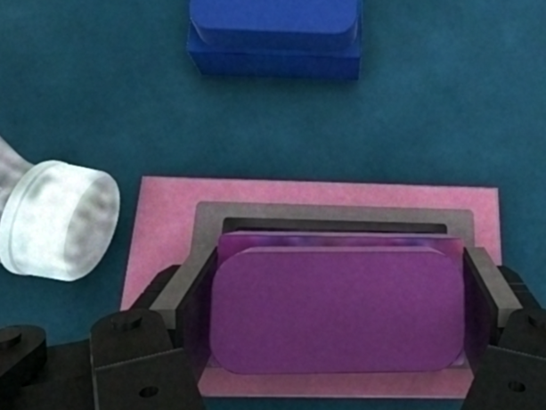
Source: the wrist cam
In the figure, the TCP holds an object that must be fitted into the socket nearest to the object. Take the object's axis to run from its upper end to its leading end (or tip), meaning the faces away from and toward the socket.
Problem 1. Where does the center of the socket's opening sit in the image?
(333, 283)
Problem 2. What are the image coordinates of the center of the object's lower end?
(342, 288)
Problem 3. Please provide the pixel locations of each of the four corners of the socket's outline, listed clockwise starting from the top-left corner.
(223, 216), (447, 223), (449, 352), (208, 349)
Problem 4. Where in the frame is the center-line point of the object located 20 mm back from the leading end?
(342, 299)
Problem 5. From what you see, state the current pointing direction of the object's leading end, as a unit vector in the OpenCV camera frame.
[-0.07, 0.18, 0.98]
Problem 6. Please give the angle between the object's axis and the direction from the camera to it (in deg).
8
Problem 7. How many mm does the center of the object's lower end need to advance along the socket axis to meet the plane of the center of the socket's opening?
Unclear when looking along the axis: roughly 0 to 12 mm. A side view would help.
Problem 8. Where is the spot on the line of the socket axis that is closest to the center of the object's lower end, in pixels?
(333, 282)
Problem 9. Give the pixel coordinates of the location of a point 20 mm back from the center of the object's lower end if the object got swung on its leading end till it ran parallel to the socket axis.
(343, 285)
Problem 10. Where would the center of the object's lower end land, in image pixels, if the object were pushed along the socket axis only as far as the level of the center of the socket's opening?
(342, 288)
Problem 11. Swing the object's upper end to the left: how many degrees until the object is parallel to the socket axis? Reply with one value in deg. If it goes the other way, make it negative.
0
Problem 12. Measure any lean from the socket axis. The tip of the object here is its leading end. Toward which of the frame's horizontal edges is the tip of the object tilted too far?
Toward the top edge
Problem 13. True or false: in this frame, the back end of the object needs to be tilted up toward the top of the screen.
True
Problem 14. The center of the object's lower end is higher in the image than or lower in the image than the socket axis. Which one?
lower
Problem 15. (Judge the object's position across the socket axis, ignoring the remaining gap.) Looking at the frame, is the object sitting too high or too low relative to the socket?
Too low
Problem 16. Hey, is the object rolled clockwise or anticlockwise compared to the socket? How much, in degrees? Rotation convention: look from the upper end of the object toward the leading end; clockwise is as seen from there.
1° anticlockwise
